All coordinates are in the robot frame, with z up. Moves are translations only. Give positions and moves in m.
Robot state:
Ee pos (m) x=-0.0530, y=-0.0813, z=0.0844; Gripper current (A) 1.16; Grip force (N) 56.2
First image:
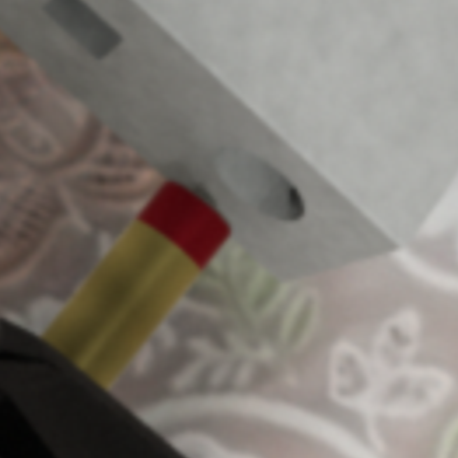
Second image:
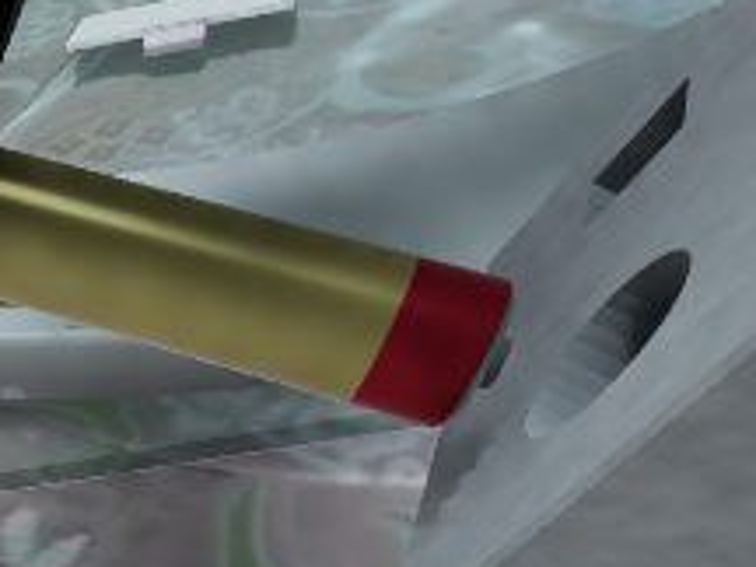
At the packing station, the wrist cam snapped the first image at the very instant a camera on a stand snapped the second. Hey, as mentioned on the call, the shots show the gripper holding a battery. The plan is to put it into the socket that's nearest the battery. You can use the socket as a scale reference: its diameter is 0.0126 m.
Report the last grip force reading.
56.2 N

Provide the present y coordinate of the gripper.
-0.0813
